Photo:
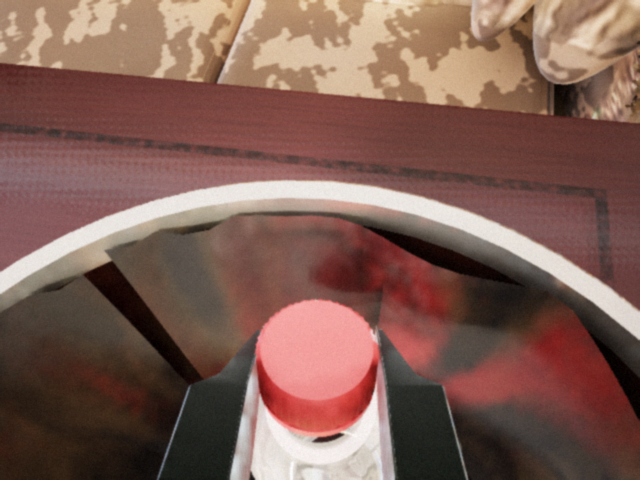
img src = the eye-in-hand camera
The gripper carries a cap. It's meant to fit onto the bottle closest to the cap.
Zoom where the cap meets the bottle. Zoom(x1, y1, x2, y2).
zoom(250, 270, 460, 480)
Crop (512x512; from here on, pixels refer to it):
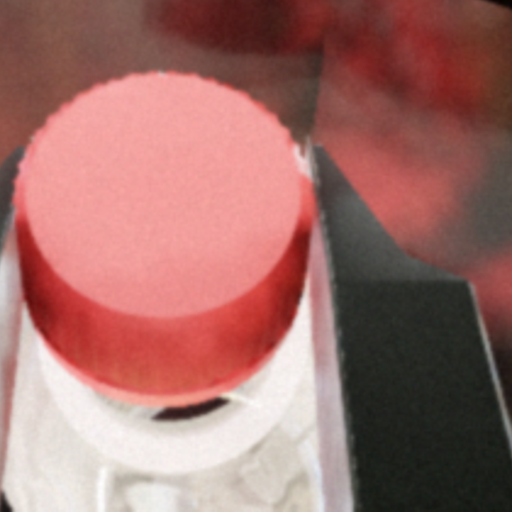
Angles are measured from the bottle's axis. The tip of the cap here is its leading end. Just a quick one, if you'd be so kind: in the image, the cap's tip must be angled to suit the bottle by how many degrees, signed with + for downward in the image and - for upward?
-12°
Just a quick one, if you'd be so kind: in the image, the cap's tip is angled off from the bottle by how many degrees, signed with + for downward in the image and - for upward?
+12°
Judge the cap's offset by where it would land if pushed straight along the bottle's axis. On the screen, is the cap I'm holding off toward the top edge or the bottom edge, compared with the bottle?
top
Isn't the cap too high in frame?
Yes
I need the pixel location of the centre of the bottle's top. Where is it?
(172, 325)
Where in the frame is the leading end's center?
(163, 269)
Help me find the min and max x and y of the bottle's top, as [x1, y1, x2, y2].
[36, 193, 309, 469]
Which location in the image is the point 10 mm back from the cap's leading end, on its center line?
(163, 224)
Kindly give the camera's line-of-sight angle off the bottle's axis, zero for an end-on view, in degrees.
13
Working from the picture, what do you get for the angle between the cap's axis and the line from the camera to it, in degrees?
27
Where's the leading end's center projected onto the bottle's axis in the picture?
(164, 289)
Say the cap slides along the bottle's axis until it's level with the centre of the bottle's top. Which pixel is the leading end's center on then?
(171, 306)
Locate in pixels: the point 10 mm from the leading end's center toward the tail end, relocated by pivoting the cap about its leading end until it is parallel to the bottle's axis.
(157, 243)
